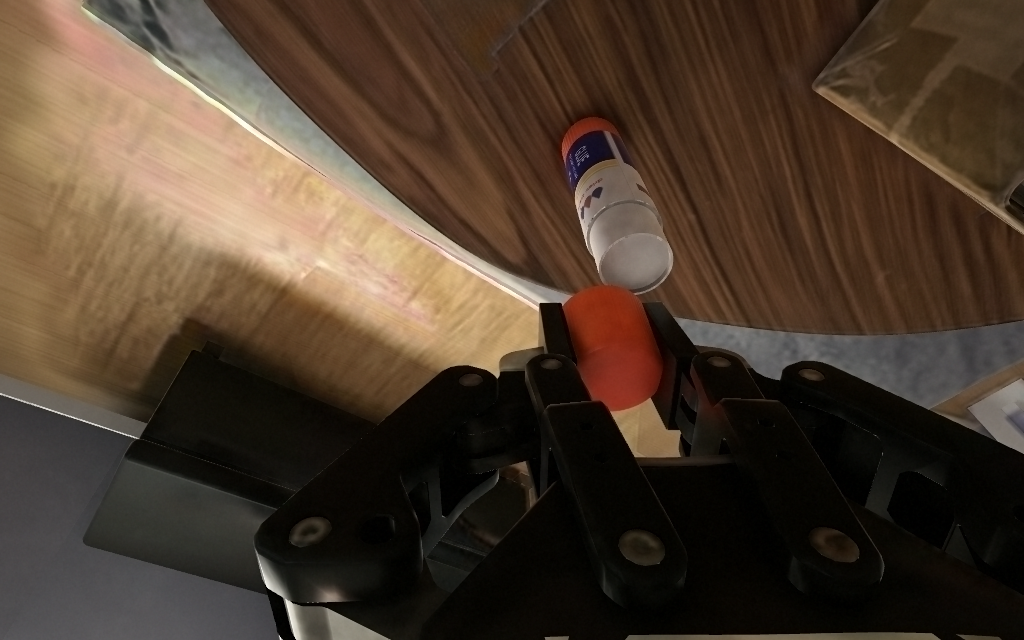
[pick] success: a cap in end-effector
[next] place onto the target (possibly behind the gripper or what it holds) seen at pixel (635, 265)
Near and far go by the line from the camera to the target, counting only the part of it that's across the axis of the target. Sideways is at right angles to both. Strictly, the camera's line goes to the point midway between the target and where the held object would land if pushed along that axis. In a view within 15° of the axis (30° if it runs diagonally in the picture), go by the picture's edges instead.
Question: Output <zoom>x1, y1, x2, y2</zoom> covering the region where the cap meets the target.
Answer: <zoom>480, 200, 780, 500</zoom>
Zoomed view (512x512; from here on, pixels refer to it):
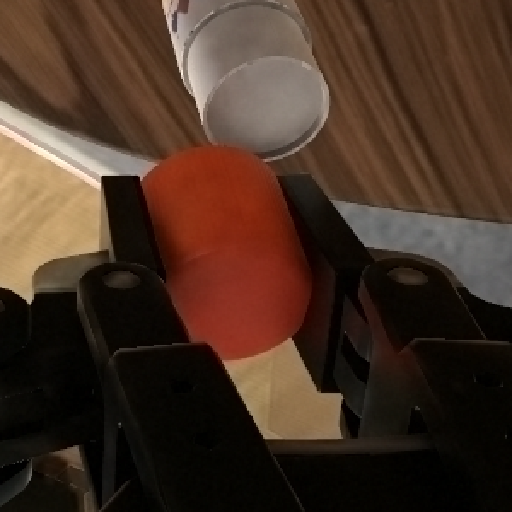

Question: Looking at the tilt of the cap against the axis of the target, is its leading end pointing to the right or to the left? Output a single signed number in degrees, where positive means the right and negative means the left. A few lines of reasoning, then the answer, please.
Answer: Leading end at (205, 206)
20 mm back along its center line: (226, 284)
If it were straight, that would be at (224, 284)
The difference has a component of 1.6 px to the right
At about 6.26 px/mm, that's 1.6 / 6.26 = 0.3 mm
Its rear end leans asin(0.3 / 20) = 1° that way, so its leading end points to the left
Final answer: -1

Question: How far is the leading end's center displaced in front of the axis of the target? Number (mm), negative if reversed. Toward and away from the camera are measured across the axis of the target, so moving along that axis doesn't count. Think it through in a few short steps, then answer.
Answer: Leading end at (205, 206), target at (266, 111)
Gap along the axis ≈ 17.0 mm
Pushed straight on, it lands at (190, 149)
Its miss has a component of 13.7 px away from the viewer
Scale that way ≈ 4.22 px/mm
Offset = 13.7 / 4.22 = 3.2 mm
Final answer: -3.2

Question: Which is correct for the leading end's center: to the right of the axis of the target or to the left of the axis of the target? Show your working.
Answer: Leading end at (205, 206), target at (266, 111)
Gap along the axis ≈ 17.0 mm
Pushed straight on, it lands at (190, 149)
Its miss has a component of 83.2 px to the left
Scale that way ≈ 5.39 px/mm
Offset = 83.2 / 5.39 = 15.4 mm
Final answer: left
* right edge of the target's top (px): (329, 91)
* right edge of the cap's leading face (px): (278, 183)
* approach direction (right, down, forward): [-0.04, -0.63, 0.77]
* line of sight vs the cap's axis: 41°
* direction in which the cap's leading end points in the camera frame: [-0.05, -0.63, 0.78]
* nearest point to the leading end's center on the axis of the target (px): (286, 166)
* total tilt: 1°
